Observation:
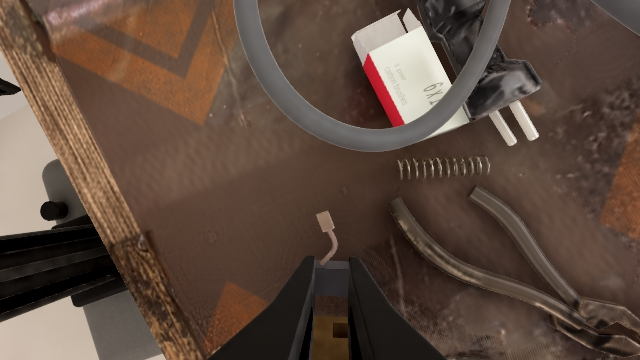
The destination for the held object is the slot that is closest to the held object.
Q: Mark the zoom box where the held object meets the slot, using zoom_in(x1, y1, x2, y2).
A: zoom_in(270, 140, 490, 360)
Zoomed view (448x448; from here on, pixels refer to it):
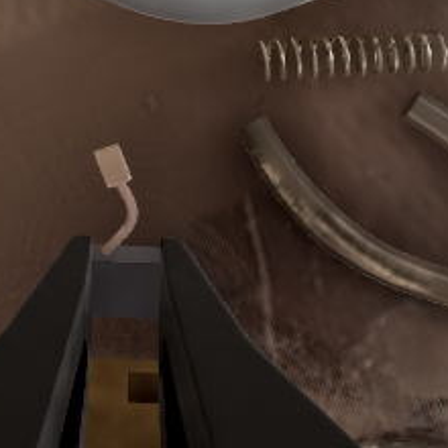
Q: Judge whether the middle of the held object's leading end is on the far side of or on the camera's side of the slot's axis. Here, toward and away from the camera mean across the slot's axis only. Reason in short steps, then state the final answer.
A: Leading end at (125, 309), slot at (169, 388)
Gap along the axis ≈ 24.1 mm
Pushed straight in, it lands at (124, 425)
Its miss has a component of 39.6 px towards the camera
Scale that way ≈ 4.37 px/mm
Offset = 39.6 / 4.37 = 9.1 mm
Answer: camera's side
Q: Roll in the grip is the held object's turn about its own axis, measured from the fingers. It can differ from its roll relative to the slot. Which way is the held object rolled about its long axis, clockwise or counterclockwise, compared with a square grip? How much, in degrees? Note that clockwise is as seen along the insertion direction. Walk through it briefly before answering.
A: Across its leading end, its midline runs from (87, 307) to (164, 312)
Square in the fingers, that would run from (87, 309) to (164, 309)
So it's rolled about 6° clockwise
Answer: clockwise, 6°
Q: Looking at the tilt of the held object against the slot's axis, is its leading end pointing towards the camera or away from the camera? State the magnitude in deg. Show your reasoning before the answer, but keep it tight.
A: If it were straight, the held object would be seen about 52° from end-on
It's seen about 56° from end-on
Its back end leans 56 - 52 = 4° away from the camera, so its leading end points towards the camera
Answer: towards, 4°
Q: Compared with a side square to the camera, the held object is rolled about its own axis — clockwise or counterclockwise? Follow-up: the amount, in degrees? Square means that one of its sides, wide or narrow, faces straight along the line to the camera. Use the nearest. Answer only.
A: clockwise, 6°
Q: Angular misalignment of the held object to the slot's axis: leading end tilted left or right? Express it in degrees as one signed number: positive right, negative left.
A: 1
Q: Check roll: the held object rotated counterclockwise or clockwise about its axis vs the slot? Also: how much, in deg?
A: clockwise, 5°
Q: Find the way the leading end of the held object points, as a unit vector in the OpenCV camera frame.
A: [0.02, 0.96, 0.29]
